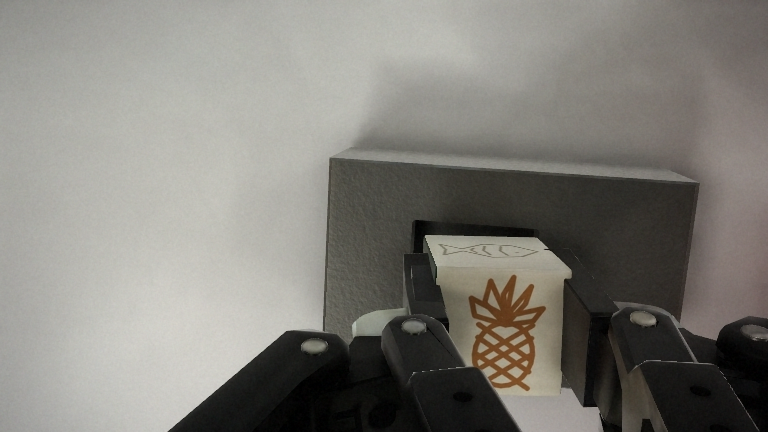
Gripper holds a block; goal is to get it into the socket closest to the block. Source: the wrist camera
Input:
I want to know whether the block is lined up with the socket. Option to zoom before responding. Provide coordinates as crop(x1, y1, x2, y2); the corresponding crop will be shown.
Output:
crop(360, 180, 610, 430)
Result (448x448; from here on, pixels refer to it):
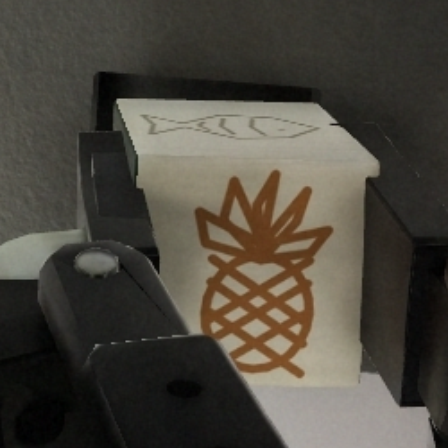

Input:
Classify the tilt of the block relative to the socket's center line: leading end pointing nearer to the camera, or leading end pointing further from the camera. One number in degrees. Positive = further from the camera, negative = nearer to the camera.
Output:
-1.5

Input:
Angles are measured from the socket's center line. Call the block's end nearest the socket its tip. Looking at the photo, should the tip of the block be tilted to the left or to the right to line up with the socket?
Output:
To the right.

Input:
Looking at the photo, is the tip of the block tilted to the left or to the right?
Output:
To the left.

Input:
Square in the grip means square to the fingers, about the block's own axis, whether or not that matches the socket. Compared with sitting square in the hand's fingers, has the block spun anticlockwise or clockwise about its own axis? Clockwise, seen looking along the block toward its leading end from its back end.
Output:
clockwise

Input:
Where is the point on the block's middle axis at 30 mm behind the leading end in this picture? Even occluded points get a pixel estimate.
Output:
[251, 272]

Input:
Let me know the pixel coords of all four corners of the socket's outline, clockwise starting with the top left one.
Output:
[93, 70], [322, 88], [300, 305], [79, 284]

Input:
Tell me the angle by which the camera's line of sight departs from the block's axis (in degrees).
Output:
20.2°

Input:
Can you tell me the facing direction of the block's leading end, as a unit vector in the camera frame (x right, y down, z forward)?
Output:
[-0.04, -0.20, 0.98]

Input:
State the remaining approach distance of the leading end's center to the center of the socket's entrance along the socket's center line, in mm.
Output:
7 mm

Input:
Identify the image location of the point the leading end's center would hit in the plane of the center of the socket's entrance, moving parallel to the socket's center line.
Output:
[209, 186]

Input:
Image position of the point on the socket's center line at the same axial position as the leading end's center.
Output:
[197, 201]

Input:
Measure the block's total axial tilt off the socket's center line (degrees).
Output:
9.2°
